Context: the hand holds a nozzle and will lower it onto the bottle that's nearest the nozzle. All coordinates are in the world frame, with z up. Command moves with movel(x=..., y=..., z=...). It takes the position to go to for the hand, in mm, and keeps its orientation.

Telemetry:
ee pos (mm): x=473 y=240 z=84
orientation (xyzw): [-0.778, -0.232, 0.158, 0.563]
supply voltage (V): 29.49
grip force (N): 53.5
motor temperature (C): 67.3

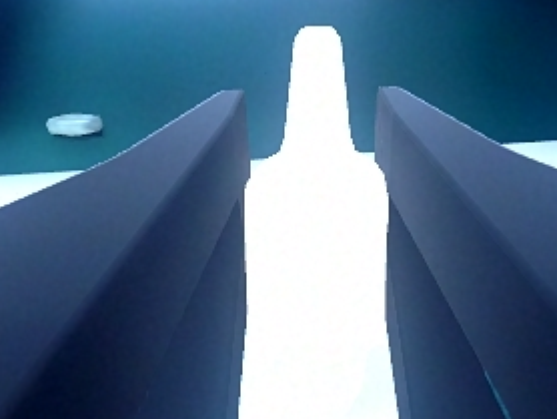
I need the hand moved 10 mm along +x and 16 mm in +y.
movel(x=483, y=256, z=84)
